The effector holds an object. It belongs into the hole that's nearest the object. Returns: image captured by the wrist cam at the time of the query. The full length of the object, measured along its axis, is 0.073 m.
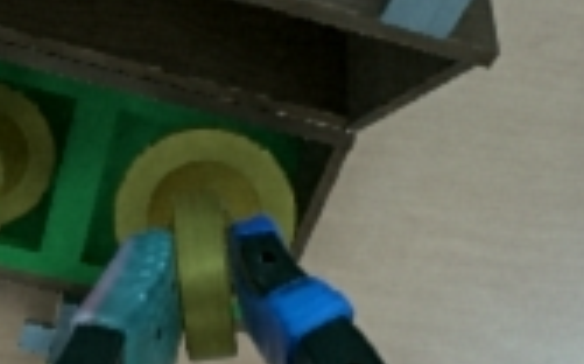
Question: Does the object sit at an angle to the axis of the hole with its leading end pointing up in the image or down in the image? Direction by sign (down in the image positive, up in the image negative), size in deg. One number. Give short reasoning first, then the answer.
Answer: Leading end at [204, 213]
50 mm back along its center line: [204, 262]
If it were straight, that would be at [239, 258]
The difference has a component of 3.0 px down in the image
At about 5.65 px/mm, that's 3.0 / 5.65 = 0.5 mm
Its back end leans asin(0.5 / 50) = 1° that way, so its leading end points up in the image
Answer: -1
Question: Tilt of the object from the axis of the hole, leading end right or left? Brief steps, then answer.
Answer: Leading end at [204, 213]
50 mm back along its center line: [204, 262]
If it were straight, that would be at [239, 258]
The difference has a component of 34.8 px left
At about 5.68 px/mm, that's 34.8 / 5.68 = 6.1 mm
Its back end leans asin(6.1 / 50) = 7° that way, so its leading end points right
Answer: right
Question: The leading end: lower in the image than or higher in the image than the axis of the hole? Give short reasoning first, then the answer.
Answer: Leading end at [204, 213], hole at [175, 204]
Gap along the axis ≈ 45.2 mm
Pushed straight in, it lands at [184, 187]
Its miss has a component of 16.8 px up in the image
Scale that way ≈ 3.63 px/mm
Offset = 16.8 / 3.63 = 4.6 mm
Answer: higher
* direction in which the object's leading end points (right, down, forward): [-0.02, -0.12, 0.99]
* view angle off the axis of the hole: 10 deg
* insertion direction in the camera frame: [-0.14, -0.11, 0.98]
